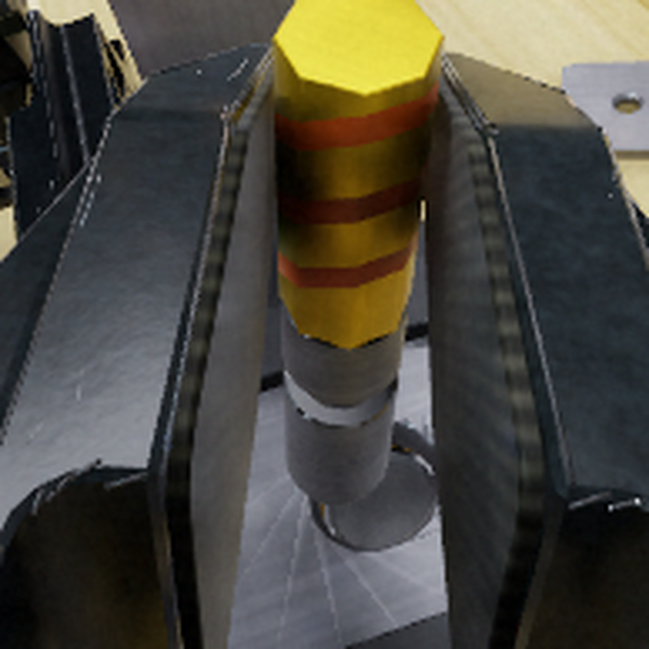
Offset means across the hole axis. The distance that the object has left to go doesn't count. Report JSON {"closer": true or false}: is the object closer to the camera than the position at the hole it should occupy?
{"closer": true}

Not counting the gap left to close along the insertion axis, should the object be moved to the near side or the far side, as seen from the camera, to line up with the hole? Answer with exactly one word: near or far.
far

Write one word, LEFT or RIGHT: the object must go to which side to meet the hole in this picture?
RIGHT

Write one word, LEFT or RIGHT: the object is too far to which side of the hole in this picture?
LEFT

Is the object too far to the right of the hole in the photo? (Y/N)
N

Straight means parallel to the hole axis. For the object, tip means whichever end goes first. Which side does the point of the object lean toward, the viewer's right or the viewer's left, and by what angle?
The viewer's left, 11°

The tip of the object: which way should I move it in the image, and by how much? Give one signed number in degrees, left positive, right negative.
-11°

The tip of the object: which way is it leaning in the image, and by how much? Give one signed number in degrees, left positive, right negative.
11°

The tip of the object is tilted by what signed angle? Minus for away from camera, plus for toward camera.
-8°
